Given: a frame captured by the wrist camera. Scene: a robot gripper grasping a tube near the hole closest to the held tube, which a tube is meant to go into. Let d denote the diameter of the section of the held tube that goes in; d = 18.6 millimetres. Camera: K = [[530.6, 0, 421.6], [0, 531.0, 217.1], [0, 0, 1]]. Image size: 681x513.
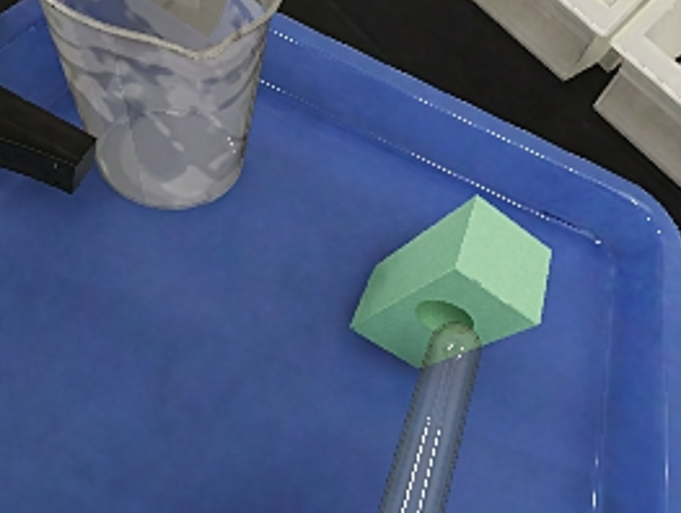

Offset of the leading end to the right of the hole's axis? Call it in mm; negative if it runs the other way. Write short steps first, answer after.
Leading end at [460, 326], hole at [444, 318]
Gap along the axis ≈ 1.1 mm
Pushed straight in, it lands at [461, 323]
Its miss has a component of 18.1 px to the right
Scale that way ≈ 2.76 px/mm
Offset = 18.1 / 2.76 = 6.6 mm
Answer: +6.6

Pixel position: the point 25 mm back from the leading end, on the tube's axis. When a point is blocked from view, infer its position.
[443, 390]

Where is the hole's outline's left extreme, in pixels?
[415, 309]

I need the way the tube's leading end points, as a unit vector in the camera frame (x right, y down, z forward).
[0.27, -0.73, 0.63]

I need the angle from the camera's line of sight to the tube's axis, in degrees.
61
